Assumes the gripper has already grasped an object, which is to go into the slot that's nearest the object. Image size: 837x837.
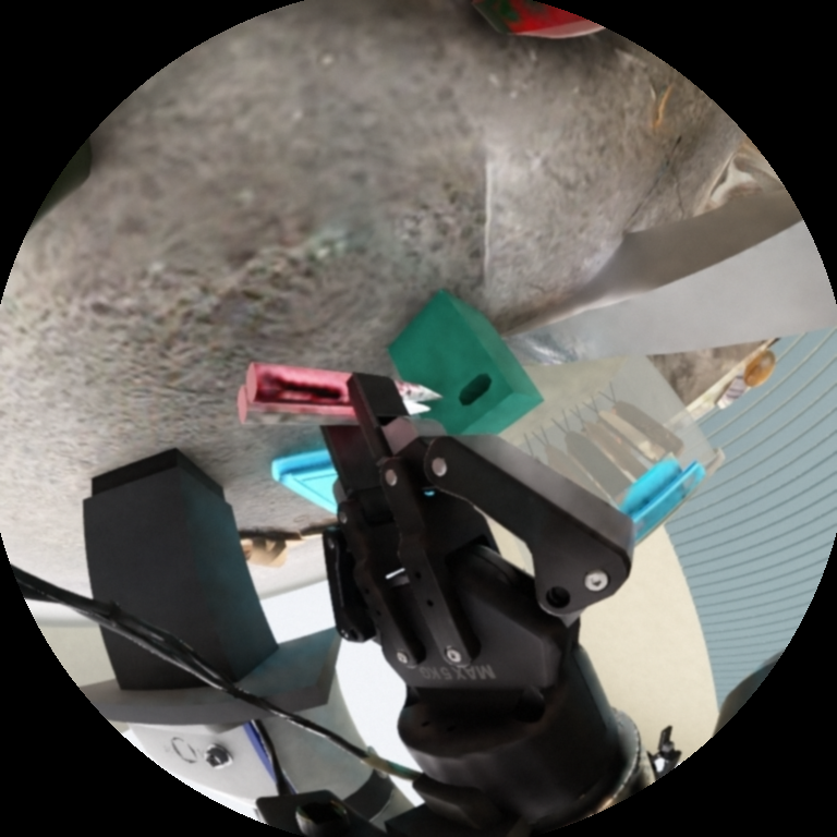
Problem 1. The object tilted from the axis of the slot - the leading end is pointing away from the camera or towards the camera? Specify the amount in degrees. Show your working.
Leading end at [436, 403]
50 mm back along its center line: [367, 397]
If it were straight, that would be at [367, 396]
The difference has a component of 0.5 px towards the camera
At about 1.41 px/mm, that's 0.5 / 1.41 = 0.4 mm
Its tail end leans asin(0.4 / 50) = 0° that way
Final answer: 0°
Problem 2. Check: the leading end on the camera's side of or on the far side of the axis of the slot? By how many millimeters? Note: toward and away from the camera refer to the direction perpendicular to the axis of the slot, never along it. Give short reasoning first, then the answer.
Leading end at [436, 403], slot at [474, 389]
Gap along the axis ≈ 3.4 mm
Pushed straight in, it lands at [439, 403]
Its miss has a component of 32.4 px away from the camera
Scale that way ≈ 1.49 px/mm
Offset = 32.4 / 1.49 = 21.7 mm
Final answer: far side, 21.7 mm
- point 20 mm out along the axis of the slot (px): [453, 385]
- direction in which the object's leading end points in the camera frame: [0.65, 0.01, 0.76]
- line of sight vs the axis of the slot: 31°
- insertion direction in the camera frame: [0.66, 0.02, 0.75]
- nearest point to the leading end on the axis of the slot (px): [471, 389]
